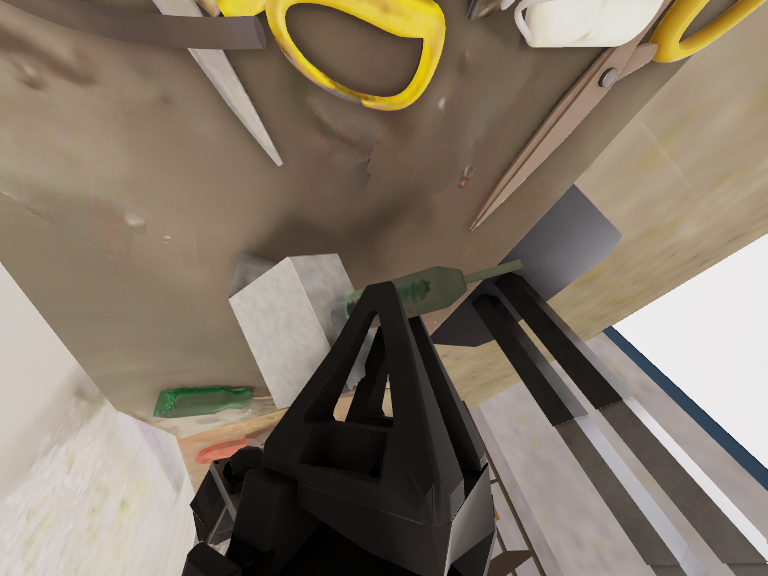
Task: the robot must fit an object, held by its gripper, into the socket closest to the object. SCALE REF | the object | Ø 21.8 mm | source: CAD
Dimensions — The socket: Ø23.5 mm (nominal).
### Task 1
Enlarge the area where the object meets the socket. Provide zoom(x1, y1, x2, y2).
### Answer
zoom(250, 200, 490, 440)
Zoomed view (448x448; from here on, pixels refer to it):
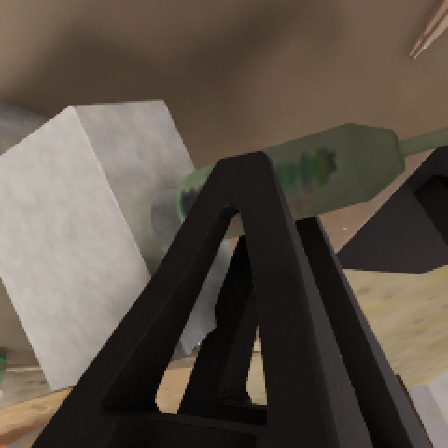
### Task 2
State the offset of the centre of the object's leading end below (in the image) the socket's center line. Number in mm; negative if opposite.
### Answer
-2.9
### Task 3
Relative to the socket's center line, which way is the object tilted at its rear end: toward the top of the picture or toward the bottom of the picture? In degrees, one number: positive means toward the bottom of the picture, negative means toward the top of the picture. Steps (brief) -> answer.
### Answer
Leading end at x=196, y=208
50 mm back along its center line: x=361, y=160
If it were straight, that would be at x=350, y=139
The difference has a component of 24.4 px toward the bottom of the picture
At about 4.09 px/mm, that's 24.4 / 4.09 = 6.0 mm
Its rear end leans asin(6.0 / 50) = 7° that way, so its leading end points toward the top of the picture
Answer: +7
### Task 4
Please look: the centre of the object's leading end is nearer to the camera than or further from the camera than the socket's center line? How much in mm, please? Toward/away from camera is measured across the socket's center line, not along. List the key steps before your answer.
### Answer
Leading end at x=196, y=208, socket at x=181, y=226
Gap along the axis ≈ 5.3 mm
Pushed straight in, it lands at x=183, y=214
Its miss has a component of 6.8 px further from the camera
Scale that way ≈ 2.12 px/mm
Offset = 6.8 / 2.12 = 3.2 mm
Answer: 3.2 mm further
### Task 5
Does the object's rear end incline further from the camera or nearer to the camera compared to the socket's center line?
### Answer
further
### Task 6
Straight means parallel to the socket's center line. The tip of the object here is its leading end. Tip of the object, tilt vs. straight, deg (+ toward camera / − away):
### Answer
3°
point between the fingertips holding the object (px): x=263, y=172
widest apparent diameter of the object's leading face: 70 px
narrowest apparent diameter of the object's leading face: 39 px
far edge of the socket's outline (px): x=202, y=216
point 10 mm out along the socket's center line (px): x=206, y=215
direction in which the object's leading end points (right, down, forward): [-0.87, 0.28, 0.41]
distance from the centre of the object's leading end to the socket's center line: 4.4 mm
